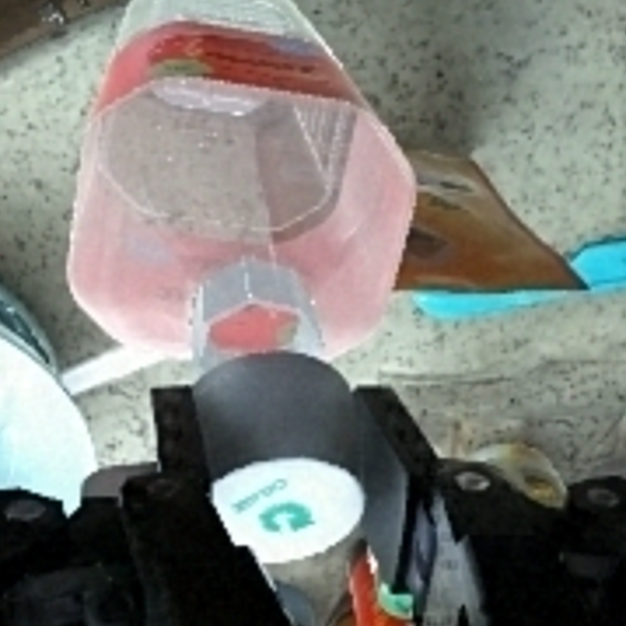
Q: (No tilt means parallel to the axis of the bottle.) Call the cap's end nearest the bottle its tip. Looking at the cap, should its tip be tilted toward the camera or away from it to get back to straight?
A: away

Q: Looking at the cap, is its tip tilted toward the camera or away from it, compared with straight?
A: toward

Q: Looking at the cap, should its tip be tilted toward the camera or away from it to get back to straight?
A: away
